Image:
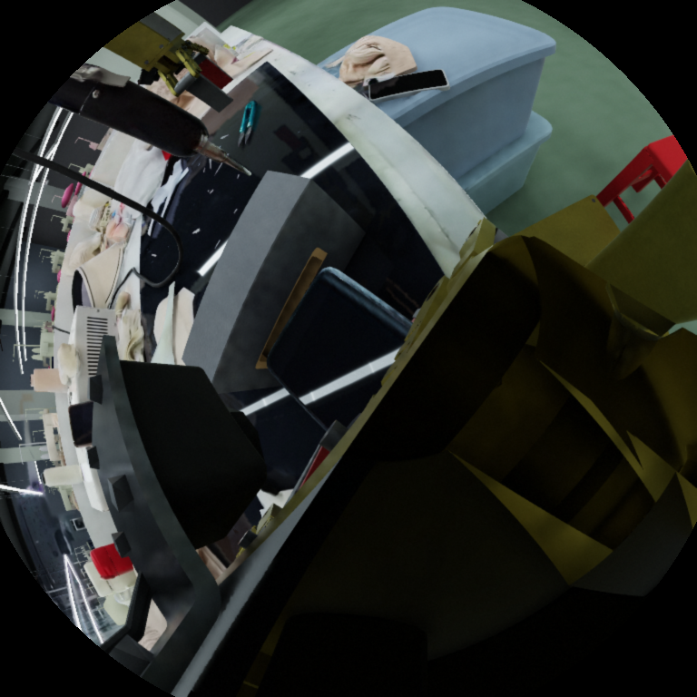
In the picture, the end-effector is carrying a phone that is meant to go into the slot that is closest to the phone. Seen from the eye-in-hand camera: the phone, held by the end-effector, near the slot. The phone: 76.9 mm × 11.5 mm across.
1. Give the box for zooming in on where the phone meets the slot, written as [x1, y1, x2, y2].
[220, 200, 460, 440]
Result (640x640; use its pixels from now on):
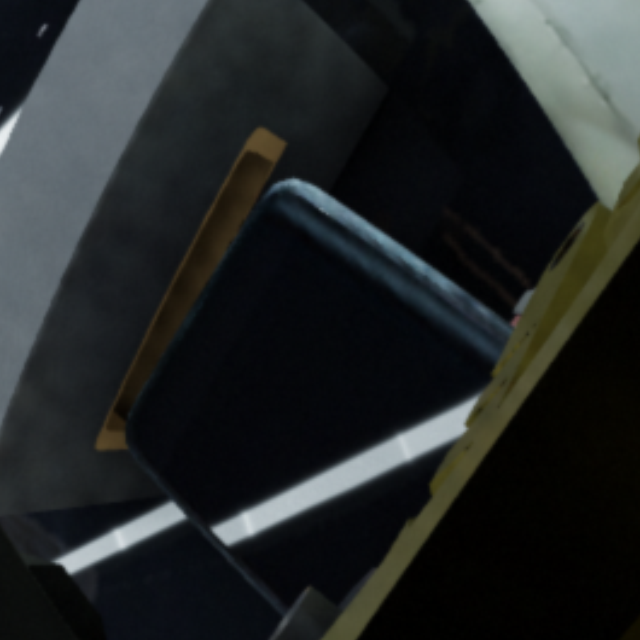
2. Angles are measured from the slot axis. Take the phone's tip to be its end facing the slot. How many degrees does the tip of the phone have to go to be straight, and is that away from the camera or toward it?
2°, toward the camera
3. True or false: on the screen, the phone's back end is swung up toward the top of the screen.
False
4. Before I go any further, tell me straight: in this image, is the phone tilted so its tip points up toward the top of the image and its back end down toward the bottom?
Yes
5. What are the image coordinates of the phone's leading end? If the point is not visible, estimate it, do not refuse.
(202, 309)
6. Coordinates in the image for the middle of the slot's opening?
(184, 297)
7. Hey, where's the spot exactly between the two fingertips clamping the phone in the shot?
(438, 505)
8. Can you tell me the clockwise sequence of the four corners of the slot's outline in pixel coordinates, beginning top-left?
(246, 146), (274, 162), (135, 430), (103, 431)
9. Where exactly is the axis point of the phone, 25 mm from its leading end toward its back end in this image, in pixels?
(270, 370)
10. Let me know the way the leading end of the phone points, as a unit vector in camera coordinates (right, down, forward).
[-0.70, -0.59, 0.41]
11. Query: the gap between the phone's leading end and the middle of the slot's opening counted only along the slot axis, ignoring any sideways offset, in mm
7.2 mm
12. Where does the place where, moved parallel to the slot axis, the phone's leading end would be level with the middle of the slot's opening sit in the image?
(183, 296)
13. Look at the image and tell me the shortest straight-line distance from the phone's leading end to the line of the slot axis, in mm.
0.8 mm
